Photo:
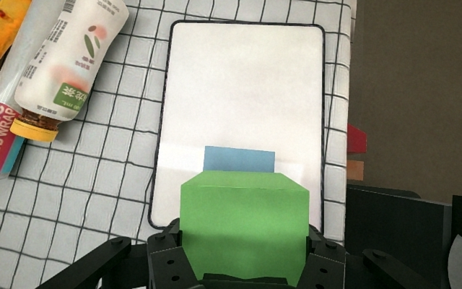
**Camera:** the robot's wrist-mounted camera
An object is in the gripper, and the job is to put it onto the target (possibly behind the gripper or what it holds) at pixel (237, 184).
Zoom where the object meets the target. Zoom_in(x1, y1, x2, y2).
zoom_in(80, 39, 330, 289)
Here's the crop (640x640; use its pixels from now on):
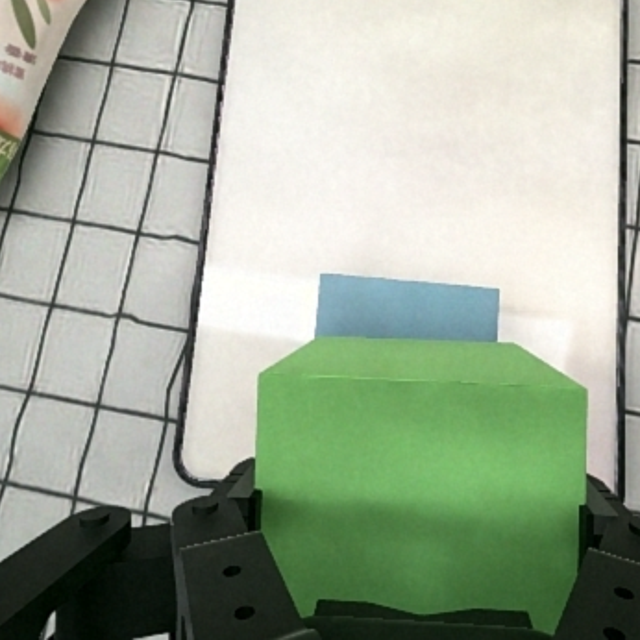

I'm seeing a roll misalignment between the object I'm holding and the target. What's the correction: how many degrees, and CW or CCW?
3° CW

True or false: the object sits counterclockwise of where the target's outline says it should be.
True.
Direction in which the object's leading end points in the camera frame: [0.05, 0.02, 1.00]

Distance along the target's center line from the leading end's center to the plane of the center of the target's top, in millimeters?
Unclear from nearly end-on: probably 1 to 21 mm. A look from the side would settle it.

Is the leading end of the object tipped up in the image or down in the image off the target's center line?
Up

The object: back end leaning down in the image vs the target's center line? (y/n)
Yes
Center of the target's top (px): (402,372)
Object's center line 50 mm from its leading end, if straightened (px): (416,478)
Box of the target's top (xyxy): [299, 271, 502, 481]
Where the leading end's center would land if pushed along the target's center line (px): (413,433)
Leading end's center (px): (413,436)

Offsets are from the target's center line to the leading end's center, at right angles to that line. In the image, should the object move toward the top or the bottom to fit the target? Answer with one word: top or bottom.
top
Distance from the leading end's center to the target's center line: 22.3 mm
